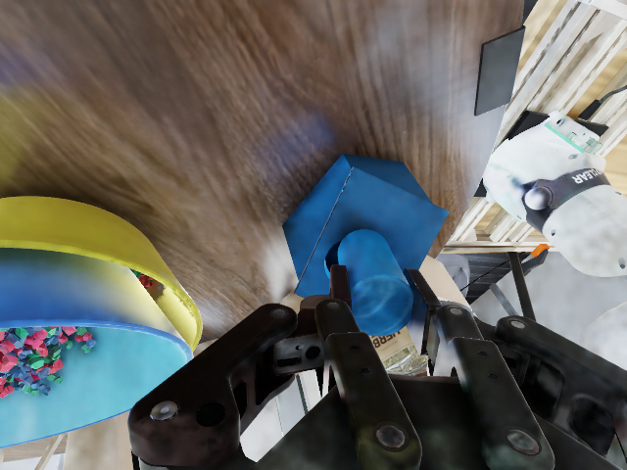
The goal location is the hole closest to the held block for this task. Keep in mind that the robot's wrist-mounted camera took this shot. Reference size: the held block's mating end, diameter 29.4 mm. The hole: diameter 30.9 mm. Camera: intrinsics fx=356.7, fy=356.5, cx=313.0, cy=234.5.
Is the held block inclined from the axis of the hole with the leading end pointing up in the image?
yes
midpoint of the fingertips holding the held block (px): (372, 285)
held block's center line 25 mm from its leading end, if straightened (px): (366, 262)
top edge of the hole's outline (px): (350, 238)
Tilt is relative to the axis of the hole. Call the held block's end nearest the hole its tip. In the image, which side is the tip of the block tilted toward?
Left
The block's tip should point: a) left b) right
b
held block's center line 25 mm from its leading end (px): (368, 271)
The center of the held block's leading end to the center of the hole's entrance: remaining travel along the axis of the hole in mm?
Can't tell exactly from nearly end-on: roughly 2 to 25 mm. A look from the side would help.
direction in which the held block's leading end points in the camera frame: [0.01, -0.32, 0.95]
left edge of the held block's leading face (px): (337, 253)
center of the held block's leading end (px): (363, 253)
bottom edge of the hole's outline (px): (350, 289)
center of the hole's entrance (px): (350, 264)
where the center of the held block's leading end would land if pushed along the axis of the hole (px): (362, 251)
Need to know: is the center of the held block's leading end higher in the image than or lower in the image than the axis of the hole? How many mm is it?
8 mm higher
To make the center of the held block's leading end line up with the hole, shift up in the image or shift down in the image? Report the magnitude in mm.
8 mm down
